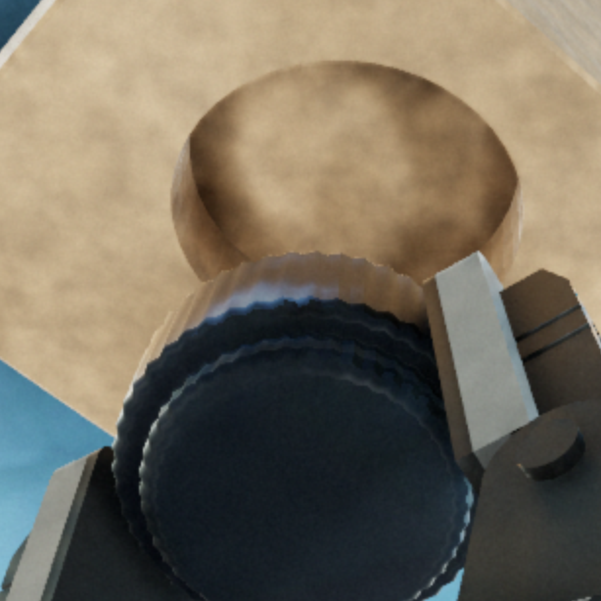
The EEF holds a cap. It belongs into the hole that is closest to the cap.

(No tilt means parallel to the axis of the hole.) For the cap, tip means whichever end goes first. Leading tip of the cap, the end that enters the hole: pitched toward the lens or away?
Away

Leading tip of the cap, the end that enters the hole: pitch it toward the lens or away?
Toward the lens

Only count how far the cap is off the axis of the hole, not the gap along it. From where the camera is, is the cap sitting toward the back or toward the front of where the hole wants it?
back

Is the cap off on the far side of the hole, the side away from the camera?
Yes

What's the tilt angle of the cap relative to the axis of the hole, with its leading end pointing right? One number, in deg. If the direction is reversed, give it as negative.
-1

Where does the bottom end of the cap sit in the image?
[312, 416]

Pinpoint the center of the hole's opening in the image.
[345, 218]

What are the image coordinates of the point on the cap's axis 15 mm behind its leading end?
[305, 482]

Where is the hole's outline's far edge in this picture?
[325, 350]

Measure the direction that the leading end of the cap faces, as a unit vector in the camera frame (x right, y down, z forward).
[0.09, -0.21, 0.97]

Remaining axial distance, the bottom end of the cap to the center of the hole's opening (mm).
18.3 mm

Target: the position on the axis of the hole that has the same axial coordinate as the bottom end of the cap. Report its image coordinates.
[331, 315]

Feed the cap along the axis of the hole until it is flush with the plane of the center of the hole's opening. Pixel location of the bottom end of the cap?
[328, 316]
